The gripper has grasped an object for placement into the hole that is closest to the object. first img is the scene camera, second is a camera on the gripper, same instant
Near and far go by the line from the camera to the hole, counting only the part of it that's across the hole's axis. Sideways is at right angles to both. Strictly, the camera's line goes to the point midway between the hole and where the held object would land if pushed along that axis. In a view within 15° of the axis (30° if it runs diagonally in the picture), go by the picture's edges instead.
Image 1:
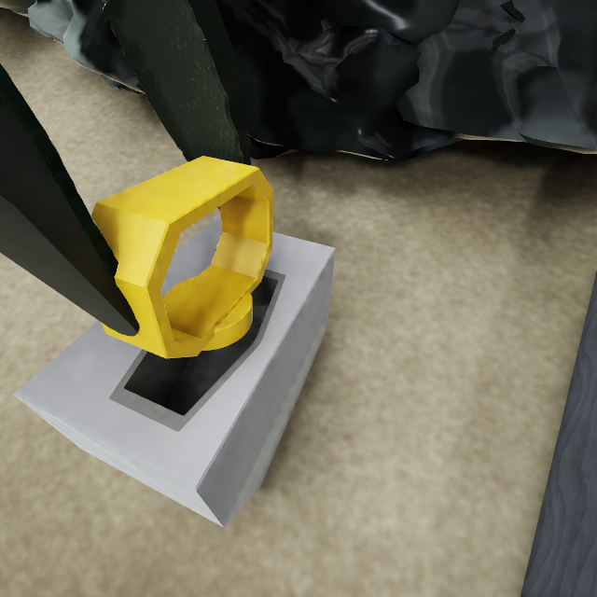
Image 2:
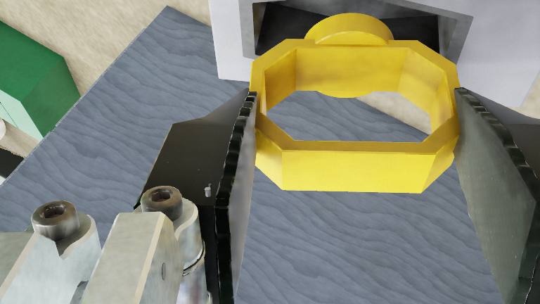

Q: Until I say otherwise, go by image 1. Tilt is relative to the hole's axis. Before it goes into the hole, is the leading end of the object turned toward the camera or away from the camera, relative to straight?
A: toward
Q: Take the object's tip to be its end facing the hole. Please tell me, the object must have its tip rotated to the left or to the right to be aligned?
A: To the right.
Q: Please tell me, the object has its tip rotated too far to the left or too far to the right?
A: Too far to the left.
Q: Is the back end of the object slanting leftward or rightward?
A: It slants rightward.
